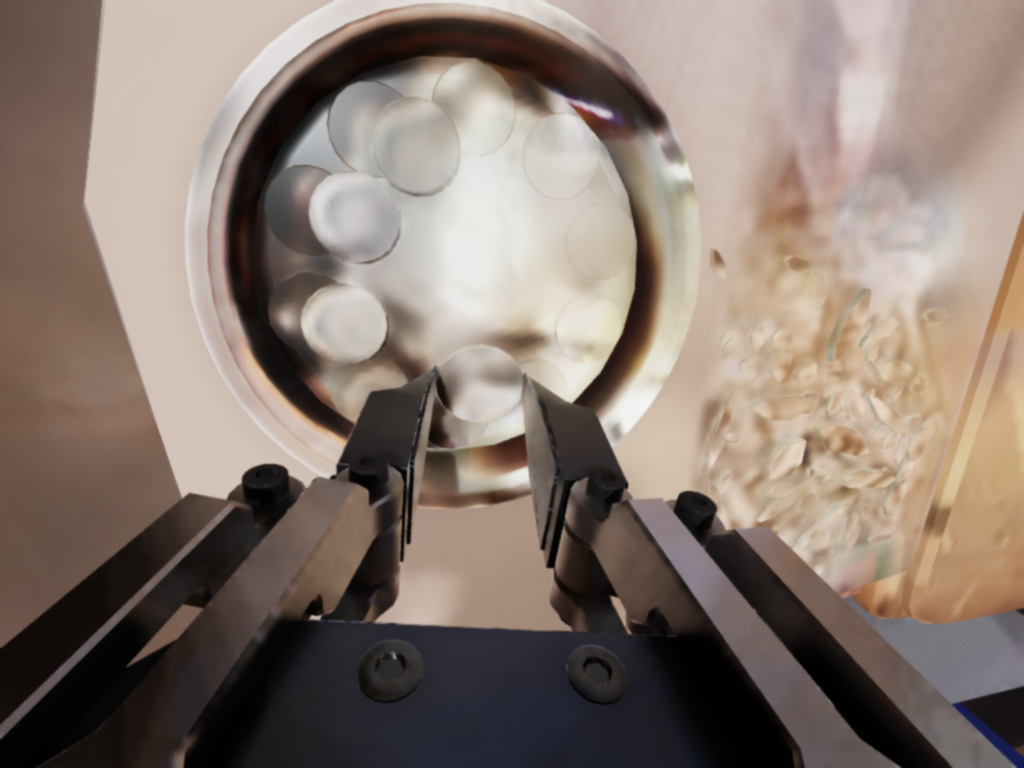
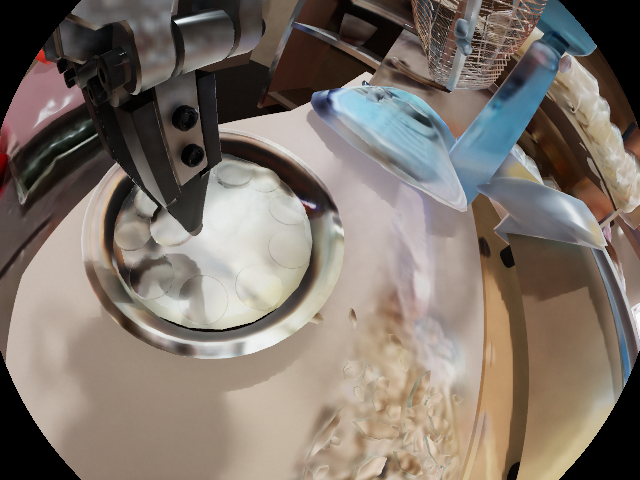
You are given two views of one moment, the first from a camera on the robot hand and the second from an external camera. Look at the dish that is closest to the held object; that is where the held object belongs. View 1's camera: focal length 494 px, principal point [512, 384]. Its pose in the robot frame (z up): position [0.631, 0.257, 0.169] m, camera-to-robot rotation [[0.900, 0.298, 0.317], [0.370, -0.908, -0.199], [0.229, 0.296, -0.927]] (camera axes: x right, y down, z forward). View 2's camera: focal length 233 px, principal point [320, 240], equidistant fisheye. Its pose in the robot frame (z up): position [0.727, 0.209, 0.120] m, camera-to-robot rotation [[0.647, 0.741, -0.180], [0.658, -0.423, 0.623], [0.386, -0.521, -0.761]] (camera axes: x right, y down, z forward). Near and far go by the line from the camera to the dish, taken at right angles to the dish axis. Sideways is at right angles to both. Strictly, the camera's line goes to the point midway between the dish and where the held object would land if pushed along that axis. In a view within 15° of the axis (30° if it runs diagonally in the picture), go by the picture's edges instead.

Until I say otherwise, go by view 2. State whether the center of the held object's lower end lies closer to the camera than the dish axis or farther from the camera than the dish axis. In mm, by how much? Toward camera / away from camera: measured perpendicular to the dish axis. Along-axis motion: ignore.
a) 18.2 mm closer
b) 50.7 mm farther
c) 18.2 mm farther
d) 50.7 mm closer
a
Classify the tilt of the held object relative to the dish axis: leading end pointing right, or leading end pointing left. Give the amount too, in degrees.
right, 16.7°
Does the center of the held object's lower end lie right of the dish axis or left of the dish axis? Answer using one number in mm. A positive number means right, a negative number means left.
-18.6
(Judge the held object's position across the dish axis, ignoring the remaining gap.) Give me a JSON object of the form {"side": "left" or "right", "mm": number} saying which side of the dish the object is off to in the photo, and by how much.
{"side": "left", "mm": 18.6}
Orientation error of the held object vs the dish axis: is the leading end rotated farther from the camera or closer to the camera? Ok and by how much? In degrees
farther, 2.9°
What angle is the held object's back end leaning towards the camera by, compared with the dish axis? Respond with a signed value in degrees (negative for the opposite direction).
2.9
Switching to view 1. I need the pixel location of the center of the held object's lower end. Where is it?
[479, 383]
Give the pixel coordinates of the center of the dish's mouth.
[473, 284]
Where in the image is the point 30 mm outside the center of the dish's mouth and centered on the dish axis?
[493, 298]
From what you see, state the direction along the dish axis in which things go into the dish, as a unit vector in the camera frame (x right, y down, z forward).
[-0.23, -0.30, 0.93]
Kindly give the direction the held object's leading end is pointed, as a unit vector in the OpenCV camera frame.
[-0.05, -0.52, 0.85]
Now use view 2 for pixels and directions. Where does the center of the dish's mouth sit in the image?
[214, 205]
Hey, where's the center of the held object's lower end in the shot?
[176, 220]
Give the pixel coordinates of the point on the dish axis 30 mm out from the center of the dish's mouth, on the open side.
[218, 160]
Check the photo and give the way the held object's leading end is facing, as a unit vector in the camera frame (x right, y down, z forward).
[-0.14, 0.43, 0.89]
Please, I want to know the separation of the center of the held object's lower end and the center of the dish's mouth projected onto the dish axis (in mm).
13.6 mm
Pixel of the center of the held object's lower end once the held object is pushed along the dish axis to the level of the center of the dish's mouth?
[179, 237]
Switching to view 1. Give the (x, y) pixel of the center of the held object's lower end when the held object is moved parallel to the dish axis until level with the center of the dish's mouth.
[472, 370]
